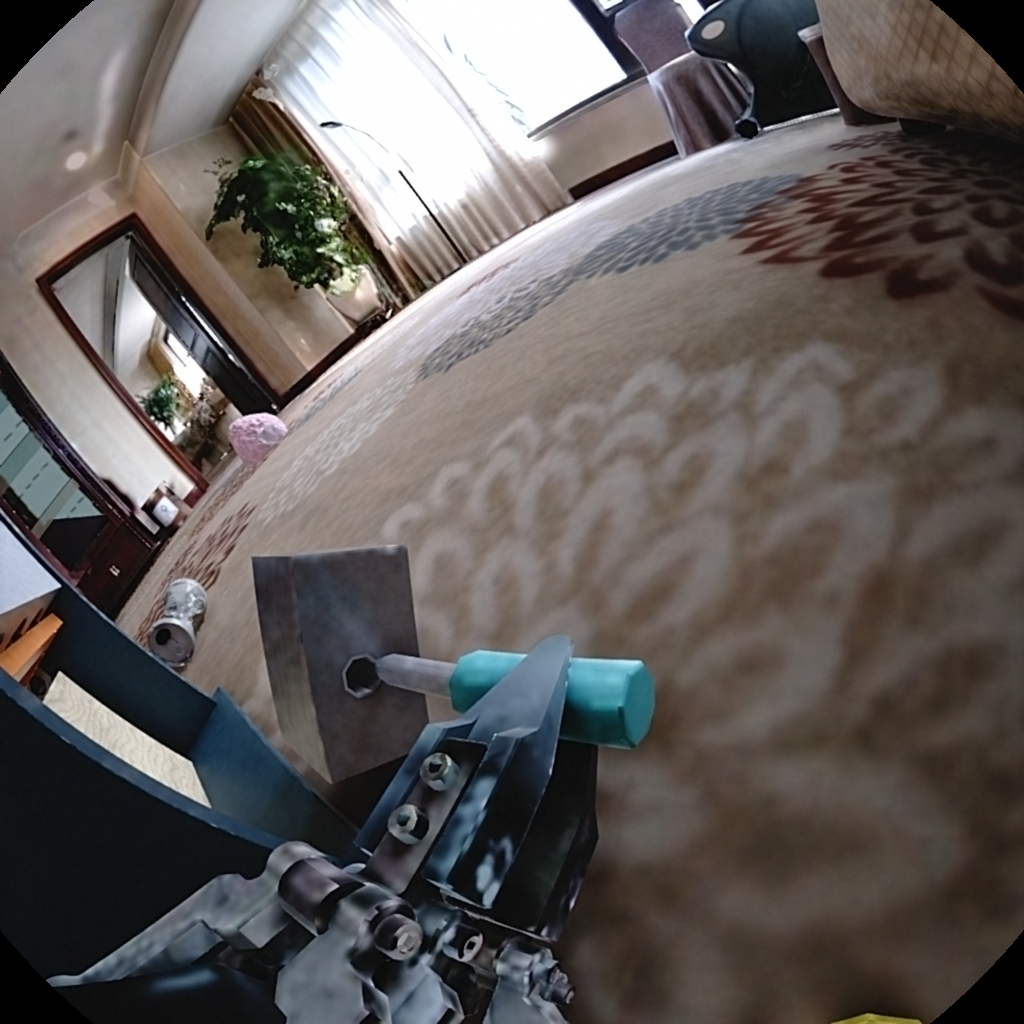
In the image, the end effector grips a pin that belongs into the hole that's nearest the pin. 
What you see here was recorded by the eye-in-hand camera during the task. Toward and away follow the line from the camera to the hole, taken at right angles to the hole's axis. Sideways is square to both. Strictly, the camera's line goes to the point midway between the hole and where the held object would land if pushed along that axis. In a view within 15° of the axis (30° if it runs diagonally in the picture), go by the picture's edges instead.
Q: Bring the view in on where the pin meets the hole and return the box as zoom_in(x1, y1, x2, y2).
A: zoom_in(340, 610, 470, 740)
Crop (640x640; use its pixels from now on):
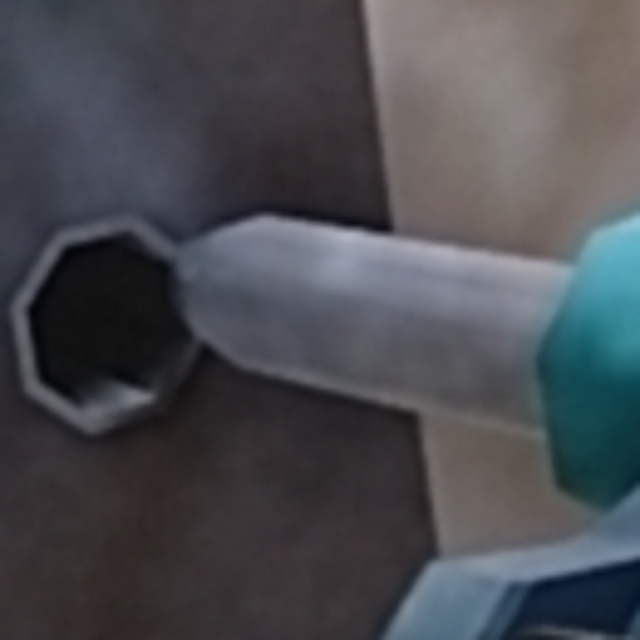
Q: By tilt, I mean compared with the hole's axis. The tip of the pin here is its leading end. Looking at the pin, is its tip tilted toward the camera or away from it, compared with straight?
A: toward
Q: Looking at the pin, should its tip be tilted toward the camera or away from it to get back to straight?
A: away
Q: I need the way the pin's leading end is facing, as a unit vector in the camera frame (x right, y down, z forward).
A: [-0.79, 0.12, 0.61]
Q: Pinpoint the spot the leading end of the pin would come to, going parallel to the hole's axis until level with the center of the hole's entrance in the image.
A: [182, 274]
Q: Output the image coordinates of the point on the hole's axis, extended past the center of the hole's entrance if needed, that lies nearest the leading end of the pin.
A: [124, 329]
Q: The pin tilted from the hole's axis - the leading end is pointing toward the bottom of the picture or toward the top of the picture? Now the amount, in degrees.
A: Down, 4°
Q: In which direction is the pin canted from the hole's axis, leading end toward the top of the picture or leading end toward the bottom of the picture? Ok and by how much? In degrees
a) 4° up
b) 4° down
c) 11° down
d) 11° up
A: b
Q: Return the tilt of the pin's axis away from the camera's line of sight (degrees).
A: 36°
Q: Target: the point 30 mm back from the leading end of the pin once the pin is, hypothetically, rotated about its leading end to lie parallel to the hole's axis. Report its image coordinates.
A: [482, 375]
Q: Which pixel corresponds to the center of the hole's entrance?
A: [110, 324]
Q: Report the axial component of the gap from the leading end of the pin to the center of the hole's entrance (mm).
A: 1.8 mm
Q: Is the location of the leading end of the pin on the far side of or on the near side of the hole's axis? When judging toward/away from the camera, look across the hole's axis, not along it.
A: Far side
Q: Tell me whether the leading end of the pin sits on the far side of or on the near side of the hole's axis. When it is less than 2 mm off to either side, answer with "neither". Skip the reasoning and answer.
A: Far side
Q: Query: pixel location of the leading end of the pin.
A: [197, 279]
